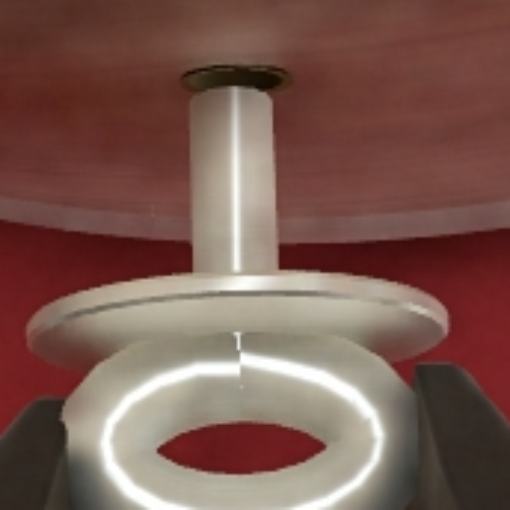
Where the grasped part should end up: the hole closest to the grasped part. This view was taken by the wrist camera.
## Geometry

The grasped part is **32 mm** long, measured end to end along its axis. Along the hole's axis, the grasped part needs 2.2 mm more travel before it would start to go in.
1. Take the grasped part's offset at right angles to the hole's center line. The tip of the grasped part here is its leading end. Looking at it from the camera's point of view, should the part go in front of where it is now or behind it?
behind
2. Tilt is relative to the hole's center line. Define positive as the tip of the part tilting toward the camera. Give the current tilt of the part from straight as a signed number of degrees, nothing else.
-6
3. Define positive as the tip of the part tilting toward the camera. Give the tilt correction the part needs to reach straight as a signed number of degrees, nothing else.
6
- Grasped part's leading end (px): (230, 101)
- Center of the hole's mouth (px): (236, 83)
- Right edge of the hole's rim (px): (282, 82)
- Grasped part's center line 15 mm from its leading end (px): (237, 318)
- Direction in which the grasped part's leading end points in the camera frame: [-0.04, -0.96, 0.28]
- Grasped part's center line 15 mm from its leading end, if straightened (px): (234, 323)
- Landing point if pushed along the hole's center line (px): (229, 70)
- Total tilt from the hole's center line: 6 deg
